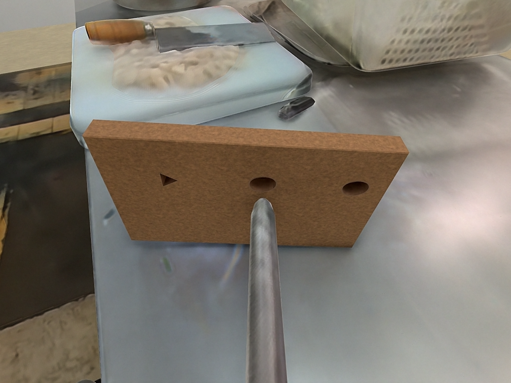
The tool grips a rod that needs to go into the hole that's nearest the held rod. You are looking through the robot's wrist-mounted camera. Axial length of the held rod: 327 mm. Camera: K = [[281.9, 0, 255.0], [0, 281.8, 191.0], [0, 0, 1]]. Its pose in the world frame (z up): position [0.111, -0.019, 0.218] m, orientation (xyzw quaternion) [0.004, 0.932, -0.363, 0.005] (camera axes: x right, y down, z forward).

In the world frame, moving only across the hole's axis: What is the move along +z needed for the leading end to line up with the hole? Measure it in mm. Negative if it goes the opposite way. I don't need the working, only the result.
0.5
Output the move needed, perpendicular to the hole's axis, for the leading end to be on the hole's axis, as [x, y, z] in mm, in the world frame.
[-0.3, 0.0, 0.5]
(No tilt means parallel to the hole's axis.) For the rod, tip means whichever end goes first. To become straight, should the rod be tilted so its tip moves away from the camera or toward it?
It should be tilted so its tip moves toward the camera.
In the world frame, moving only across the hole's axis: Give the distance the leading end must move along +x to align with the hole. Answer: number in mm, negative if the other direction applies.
-0.3
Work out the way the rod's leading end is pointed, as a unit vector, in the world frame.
[0.00, -0.99, -0.12]
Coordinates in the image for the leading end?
[262, 200]
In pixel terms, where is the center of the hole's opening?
[262, 184]
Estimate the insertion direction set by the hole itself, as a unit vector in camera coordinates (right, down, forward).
[0.00, -0.74, 0.68]
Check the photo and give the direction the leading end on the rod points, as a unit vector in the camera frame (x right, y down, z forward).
[0.00, -0.65, 0.76]
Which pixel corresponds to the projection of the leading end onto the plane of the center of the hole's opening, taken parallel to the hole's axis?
[262, 185]
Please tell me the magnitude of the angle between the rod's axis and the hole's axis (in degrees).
7
